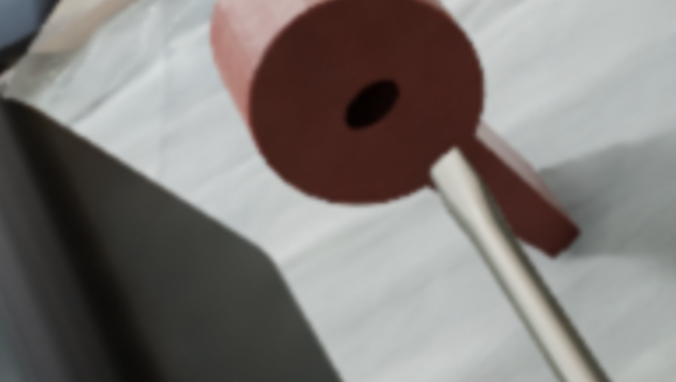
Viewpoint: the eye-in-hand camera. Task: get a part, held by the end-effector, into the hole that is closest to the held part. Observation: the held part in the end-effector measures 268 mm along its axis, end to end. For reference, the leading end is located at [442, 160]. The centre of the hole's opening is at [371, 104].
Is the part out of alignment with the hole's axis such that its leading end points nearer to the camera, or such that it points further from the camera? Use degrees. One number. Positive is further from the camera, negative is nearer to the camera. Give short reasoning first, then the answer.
If it were straight, the part would be seen about 34° from end-on
It's seen about 34° from end-on
Its back end leans 34 - 34 = 0°
So: 0
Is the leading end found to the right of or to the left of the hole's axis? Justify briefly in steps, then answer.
Leading end at [442, 160], hole at [371, 104]
Gap along the axis ≈ 28.2 mm
Pushed straight in, it lands at [399, 96]
Its miss has a component of 27.5 px to the right
Scale that way ≈ 4.76 px/mm
Offset = 27.5 / 4.76 = 5.8 mm
So: right
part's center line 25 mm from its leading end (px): [483, 224]
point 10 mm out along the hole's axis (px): [386, 126]
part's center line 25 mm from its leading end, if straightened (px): [486, 224]
